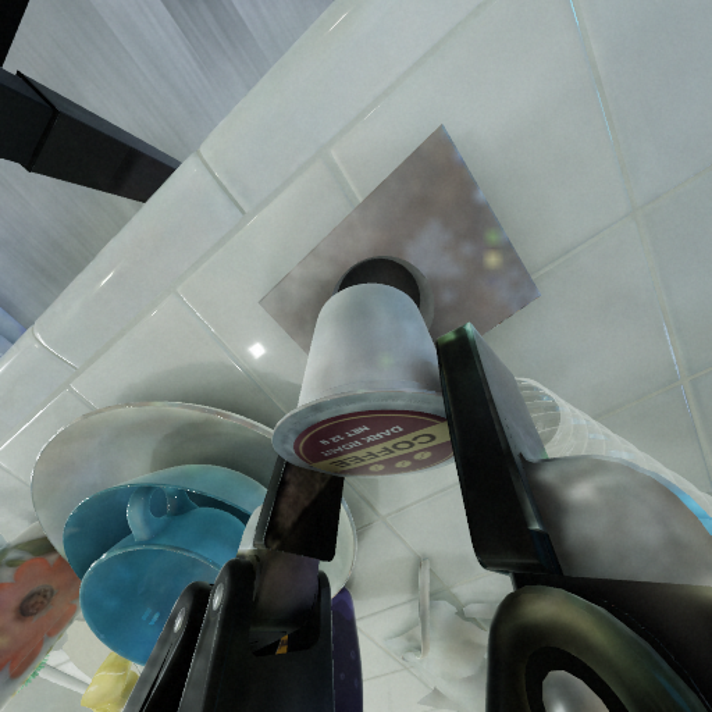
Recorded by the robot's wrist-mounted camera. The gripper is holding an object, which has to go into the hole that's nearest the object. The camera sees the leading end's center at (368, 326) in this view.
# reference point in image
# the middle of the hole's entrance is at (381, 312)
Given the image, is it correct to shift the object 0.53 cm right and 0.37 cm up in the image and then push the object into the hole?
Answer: Not yet. Swing the object's tail end 3 degrees left and 28 degrees up in the image, pivoting on its leading end. Then make that move, and push it straight in.

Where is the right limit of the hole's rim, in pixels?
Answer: (434, 312)

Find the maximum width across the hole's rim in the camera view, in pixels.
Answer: 106

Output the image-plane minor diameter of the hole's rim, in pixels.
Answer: 103

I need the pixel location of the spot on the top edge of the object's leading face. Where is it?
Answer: (371, 281)

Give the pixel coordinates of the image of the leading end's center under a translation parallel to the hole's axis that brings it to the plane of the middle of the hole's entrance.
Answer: (368, 321)

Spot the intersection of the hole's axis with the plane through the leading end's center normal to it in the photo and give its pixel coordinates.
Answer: (383, 316)
